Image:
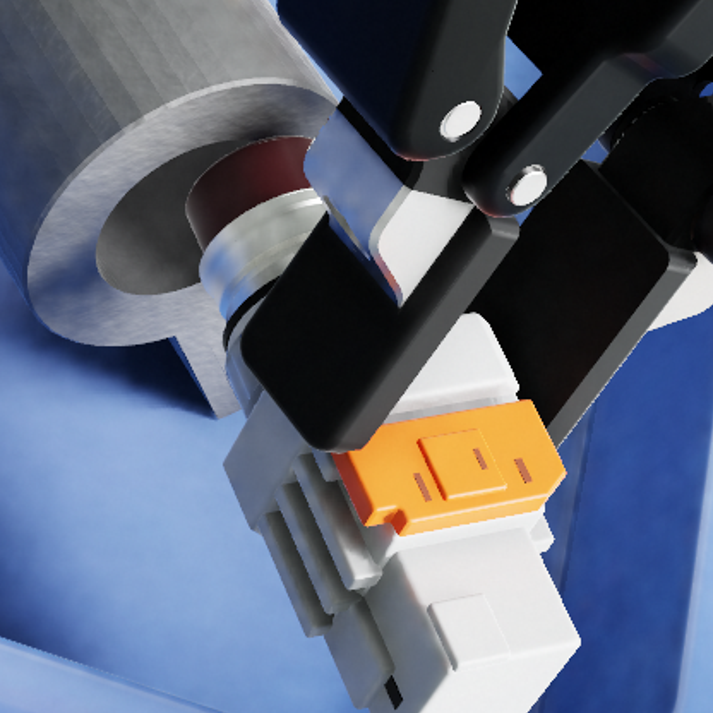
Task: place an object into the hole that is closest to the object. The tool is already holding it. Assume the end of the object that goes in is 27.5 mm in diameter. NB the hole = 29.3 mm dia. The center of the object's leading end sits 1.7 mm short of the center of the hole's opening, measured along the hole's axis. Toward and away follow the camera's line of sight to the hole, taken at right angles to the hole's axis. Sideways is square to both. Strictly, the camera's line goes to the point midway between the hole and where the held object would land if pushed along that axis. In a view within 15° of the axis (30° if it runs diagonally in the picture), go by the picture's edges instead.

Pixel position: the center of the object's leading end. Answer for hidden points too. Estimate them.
x=255, y=178

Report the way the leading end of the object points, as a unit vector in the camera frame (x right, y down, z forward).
[-0.35, -0.80, 0.49]

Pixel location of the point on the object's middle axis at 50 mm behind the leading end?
x=398, y=490

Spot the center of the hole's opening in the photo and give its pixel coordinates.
x=193, y=219

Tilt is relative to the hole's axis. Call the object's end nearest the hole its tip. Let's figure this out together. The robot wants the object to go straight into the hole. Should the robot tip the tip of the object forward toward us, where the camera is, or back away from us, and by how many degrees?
Back away from us, 5 degrees.

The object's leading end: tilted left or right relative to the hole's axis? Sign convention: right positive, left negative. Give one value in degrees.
8

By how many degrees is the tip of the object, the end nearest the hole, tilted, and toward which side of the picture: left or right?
8° to the right

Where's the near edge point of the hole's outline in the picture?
x=157, y=167

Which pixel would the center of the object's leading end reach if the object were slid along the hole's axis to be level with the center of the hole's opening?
x=249, y=170
